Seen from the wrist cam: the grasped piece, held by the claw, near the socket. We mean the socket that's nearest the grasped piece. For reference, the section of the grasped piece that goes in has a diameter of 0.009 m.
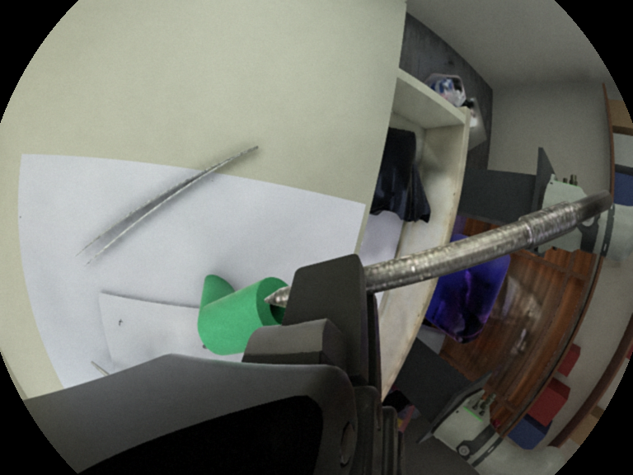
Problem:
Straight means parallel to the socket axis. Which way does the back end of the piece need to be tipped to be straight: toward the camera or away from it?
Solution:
The back end needs to be tipped toward the camera.
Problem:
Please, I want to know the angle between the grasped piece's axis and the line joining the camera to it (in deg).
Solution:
56
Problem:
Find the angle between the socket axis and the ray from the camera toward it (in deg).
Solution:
52
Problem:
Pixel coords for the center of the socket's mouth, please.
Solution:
[281, 309]
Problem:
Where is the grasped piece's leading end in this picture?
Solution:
[265, 300]
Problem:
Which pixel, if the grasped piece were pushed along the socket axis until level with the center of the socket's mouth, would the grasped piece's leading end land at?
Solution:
[260, 302]
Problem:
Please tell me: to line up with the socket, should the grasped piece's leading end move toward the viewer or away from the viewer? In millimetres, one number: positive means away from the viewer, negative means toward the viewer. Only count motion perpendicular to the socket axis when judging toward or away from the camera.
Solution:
+11.0
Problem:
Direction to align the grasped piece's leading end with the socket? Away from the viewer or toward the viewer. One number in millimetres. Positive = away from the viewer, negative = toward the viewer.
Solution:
+11.0
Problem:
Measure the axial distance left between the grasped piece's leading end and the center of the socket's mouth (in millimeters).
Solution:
2.7
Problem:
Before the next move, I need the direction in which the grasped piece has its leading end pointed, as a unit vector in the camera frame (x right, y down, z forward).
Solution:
[-0.92, 0.26, 0.31]
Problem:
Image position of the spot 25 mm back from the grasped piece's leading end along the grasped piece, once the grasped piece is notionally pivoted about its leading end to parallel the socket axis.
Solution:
[319, 279]
